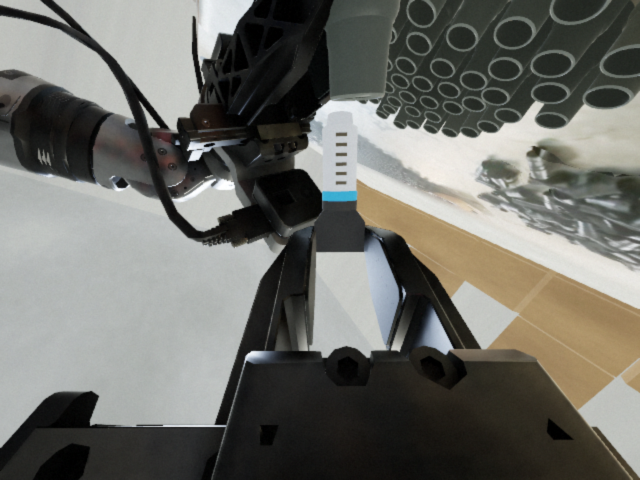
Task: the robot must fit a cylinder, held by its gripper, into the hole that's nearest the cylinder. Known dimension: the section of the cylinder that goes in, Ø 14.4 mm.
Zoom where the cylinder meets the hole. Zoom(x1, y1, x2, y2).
zoom(230, 70, 440, 280)
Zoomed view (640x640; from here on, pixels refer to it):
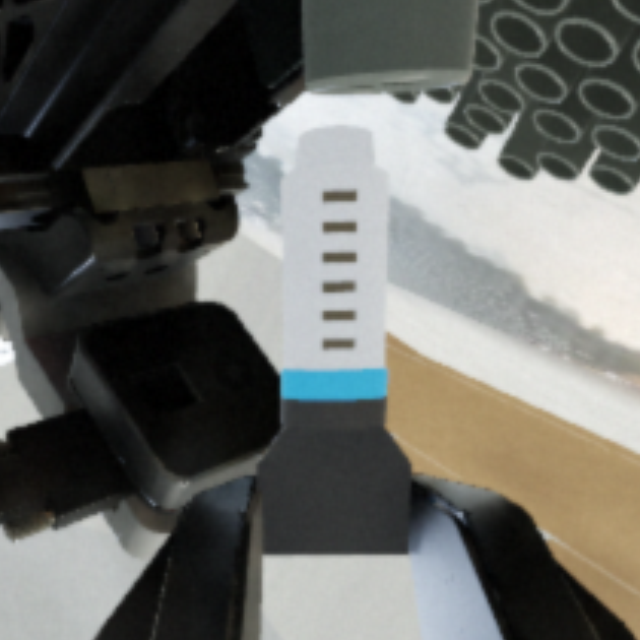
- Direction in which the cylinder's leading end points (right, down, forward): [-0.02, -0.96, -0.26]
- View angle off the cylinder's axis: 75 degrees
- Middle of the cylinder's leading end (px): (335, 136)
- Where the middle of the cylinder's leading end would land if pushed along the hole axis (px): (335, 90)
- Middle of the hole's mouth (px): (386, 87)

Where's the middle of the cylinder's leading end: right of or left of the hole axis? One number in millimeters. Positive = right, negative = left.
-6.6

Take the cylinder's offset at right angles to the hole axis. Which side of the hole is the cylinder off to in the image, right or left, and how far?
Left, 6.6 mm

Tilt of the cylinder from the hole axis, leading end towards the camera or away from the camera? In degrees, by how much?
Away, 14 degrees

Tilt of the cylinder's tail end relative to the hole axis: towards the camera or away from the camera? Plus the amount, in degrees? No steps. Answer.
Towards, 14 degrees
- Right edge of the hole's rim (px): (460, 81)

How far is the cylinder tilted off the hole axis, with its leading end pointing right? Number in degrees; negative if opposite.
0
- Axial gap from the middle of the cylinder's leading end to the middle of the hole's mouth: 5.2 mm
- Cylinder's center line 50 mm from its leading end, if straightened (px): (338, 477)
